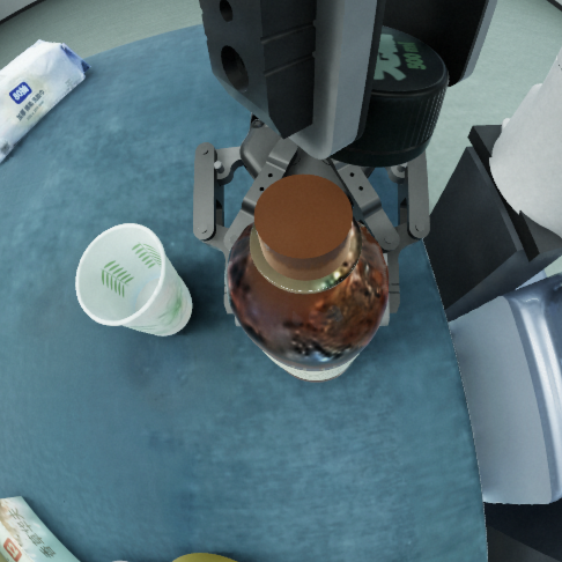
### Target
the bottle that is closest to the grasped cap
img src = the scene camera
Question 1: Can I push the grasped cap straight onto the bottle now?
No. Swing the grasped cap's top 3° to the near side, pivoting on its lower end. Move the grasped cap 11.7 mm left and 10.4 mm to the near side. Then push it straight on.
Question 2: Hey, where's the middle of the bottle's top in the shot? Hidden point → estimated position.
[303, 212]
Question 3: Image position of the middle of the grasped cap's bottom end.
[361, 115]
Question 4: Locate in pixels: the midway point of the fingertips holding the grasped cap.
[376, 59]
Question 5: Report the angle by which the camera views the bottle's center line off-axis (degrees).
32°
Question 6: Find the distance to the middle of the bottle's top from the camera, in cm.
8.3 cm
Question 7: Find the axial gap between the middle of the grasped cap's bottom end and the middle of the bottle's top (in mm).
24.1 mm
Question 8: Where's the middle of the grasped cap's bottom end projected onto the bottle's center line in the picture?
[301, 146]
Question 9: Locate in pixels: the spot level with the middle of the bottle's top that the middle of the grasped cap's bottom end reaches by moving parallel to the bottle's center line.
[350, 183]
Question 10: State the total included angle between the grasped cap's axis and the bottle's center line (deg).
4°
